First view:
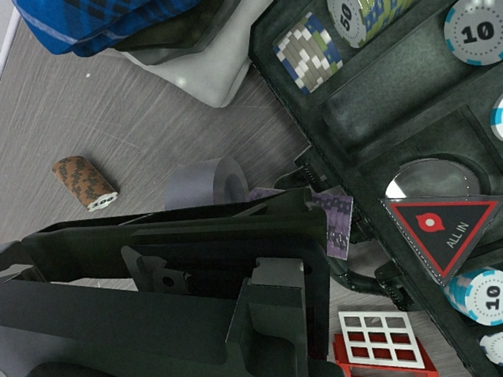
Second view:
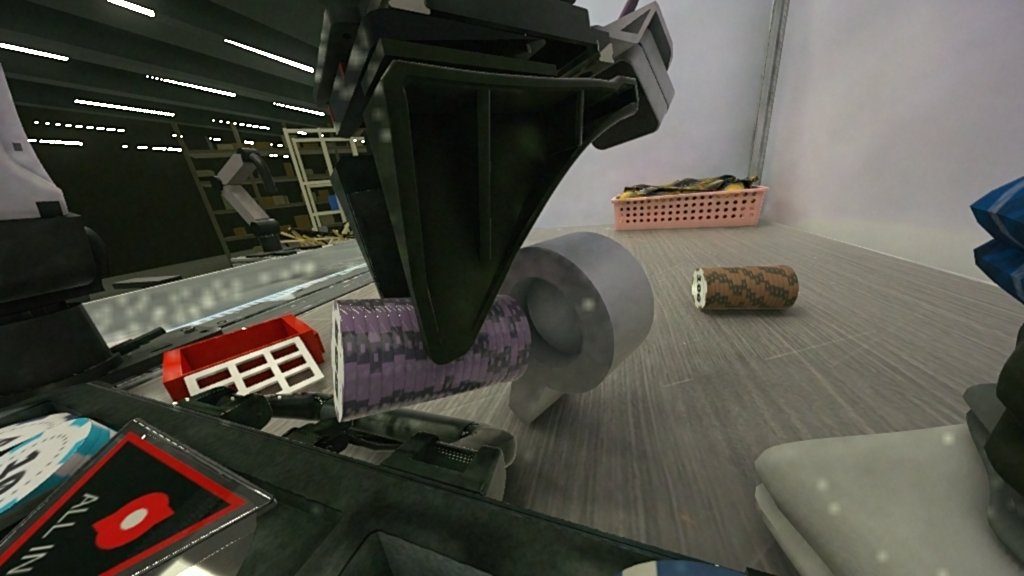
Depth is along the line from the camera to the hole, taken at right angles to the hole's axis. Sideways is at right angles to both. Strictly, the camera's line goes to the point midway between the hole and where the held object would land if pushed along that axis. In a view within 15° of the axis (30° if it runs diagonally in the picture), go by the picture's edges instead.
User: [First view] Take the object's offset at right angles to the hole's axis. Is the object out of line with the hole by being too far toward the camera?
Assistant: No

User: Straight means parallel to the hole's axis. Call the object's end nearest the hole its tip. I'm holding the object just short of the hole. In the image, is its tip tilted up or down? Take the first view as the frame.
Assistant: Up

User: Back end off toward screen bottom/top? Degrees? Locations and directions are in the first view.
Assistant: Toward screen bottom, 13°

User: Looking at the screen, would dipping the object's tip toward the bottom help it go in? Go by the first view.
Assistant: Yes

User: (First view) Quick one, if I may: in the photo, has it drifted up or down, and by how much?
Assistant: Down, 10 mm

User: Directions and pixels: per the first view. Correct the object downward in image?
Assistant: No

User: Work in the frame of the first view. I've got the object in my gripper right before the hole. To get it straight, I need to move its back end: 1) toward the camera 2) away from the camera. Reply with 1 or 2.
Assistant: 2

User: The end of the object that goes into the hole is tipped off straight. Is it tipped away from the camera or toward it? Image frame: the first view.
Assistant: away

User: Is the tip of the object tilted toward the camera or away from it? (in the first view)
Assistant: away
